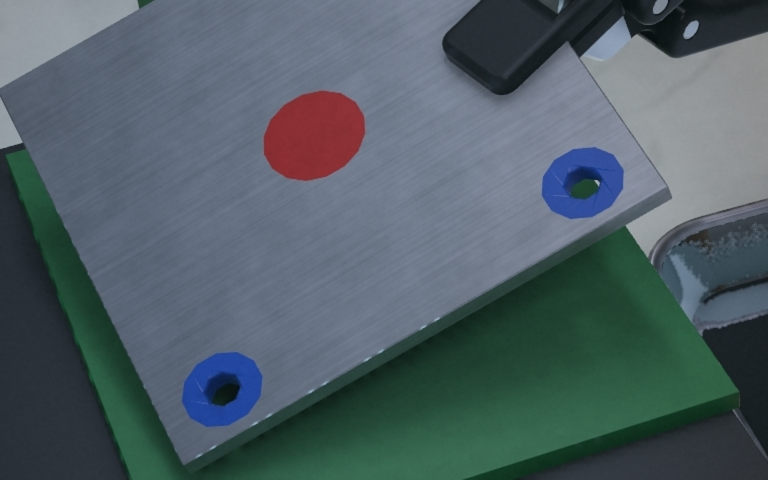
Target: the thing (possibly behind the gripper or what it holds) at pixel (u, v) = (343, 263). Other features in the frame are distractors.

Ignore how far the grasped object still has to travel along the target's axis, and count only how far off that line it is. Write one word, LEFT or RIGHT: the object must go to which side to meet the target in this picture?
RIGHT
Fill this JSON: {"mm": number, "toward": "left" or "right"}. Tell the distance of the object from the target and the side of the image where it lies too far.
{"mm": 1.3, "toward": "left"}
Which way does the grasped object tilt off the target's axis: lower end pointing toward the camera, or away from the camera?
Away
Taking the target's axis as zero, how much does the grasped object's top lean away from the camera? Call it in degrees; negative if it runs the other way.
-17.3
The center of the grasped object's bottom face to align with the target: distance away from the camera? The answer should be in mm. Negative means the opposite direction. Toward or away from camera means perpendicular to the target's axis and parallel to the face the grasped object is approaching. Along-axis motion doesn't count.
-2.5
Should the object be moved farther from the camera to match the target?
No
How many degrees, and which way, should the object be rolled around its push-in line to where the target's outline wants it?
3.2° clockwise.
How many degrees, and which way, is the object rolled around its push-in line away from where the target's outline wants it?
3.2° counterclockwise.
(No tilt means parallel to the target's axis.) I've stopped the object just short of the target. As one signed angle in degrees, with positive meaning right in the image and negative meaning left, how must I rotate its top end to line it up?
11.9°
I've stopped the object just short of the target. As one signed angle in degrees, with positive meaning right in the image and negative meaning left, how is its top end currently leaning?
-11.9°
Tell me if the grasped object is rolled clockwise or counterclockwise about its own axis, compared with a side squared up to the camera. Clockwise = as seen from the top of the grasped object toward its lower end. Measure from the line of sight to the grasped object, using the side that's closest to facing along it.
Counterclockwise
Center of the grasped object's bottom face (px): (320, 147)
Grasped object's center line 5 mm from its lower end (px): (314, 135)
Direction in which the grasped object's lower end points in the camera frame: [0.27, 0.51, 0.82]
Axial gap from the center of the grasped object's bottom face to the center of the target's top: 32.9 mm
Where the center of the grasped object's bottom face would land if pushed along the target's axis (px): (337, 257)
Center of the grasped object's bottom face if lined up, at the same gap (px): (327, 152)
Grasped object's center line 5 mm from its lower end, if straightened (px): (317, 129)
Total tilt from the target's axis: 20.9 degrees
